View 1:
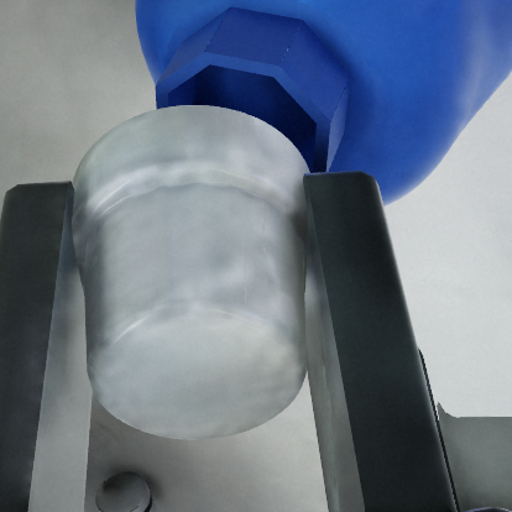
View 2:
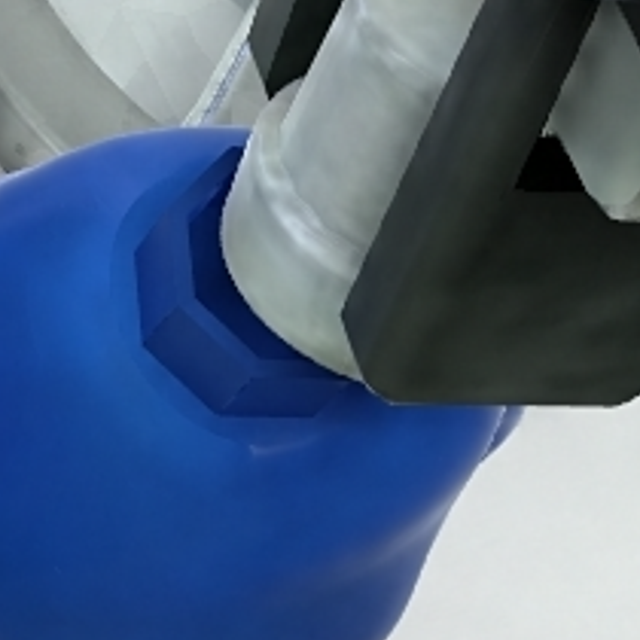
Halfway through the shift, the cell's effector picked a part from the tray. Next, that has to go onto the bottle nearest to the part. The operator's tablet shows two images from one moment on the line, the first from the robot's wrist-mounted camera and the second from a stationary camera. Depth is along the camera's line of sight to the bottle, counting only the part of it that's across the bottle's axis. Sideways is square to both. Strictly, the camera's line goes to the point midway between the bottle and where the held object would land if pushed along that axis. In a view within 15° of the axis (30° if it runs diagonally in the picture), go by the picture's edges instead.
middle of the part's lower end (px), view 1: x=191, y=198
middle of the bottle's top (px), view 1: x=239, y=133
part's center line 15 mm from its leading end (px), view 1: x=196, y=308
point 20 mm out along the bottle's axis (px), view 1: x=169, y=267
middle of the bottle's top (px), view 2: x=290, y=262
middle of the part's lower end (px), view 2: x=384, y=270
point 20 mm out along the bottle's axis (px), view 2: x=394, y=146
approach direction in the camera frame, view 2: [-0.39, 0.38, 0.84]
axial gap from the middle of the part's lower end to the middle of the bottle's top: 0.0063 m
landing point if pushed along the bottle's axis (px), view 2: x=352, y=302
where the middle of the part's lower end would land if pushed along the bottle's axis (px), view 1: x=212, y=160
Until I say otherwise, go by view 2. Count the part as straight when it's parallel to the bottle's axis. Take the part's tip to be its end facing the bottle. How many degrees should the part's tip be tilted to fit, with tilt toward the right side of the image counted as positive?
-15°
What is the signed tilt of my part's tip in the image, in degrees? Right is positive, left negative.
15°
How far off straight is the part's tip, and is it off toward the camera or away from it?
16°, toward the camera
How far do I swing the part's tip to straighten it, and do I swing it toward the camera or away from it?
16°, away from the camera
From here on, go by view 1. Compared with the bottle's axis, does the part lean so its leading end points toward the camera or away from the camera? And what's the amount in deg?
8° away
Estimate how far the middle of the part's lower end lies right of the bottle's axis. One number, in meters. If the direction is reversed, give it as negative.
-0.0012
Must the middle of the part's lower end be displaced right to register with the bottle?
yes
